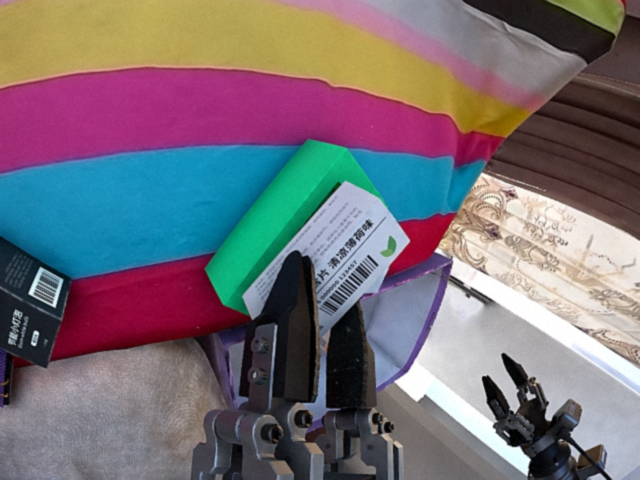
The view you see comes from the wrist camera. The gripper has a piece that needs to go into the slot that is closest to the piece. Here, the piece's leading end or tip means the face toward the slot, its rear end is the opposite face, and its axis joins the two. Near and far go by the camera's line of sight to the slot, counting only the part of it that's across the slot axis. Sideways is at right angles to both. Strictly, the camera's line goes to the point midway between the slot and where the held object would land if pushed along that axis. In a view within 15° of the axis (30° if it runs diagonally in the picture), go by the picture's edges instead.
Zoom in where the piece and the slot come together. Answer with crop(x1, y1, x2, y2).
crop(150, 60, 460, 370)
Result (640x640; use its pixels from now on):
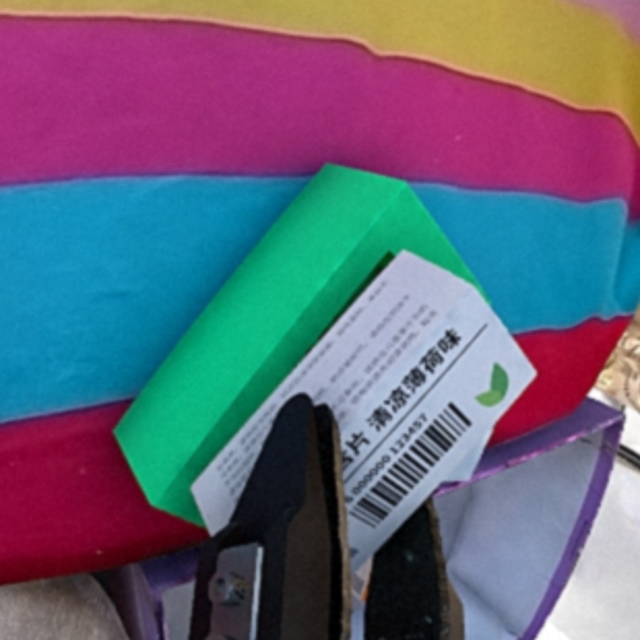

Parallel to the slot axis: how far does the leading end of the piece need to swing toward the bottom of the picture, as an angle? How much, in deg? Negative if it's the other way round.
5

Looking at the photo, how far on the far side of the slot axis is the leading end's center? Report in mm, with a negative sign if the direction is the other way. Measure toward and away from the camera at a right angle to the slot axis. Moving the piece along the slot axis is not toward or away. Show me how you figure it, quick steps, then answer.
Leading end at (337, 404), slot at (337, 392)
Gap along the axis ≈ 14.6 mm
Pushed straight in, it lands at (306, 379)
Its miss has a component of 32.2 px nearer to the camera
Scale that way ≈ 2.79 px/mm
Offset = 32.2 / 2.79 = 11.5 mm
=> -11.5

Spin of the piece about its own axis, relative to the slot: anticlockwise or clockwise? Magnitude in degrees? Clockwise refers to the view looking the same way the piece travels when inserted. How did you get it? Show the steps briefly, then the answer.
Across its leading end, its midline runs from (239, 513) to (438, 291)
Matched to the slot, that would run from (240, 513) to (437, 290)
So it's rolled about 1° clockwise
=> 1 degree clockwise

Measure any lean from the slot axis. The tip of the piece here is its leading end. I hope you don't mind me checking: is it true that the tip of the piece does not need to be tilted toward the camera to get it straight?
No
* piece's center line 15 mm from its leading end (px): (366, 436)
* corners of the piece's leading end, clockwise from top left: (401, 247), (470, 330), (283, 535), (188, 486)
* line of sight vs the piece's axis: 40 degrees
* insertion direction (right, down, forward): [-0.56, -0.40, 0.72]
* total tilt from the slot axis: 7 degrees
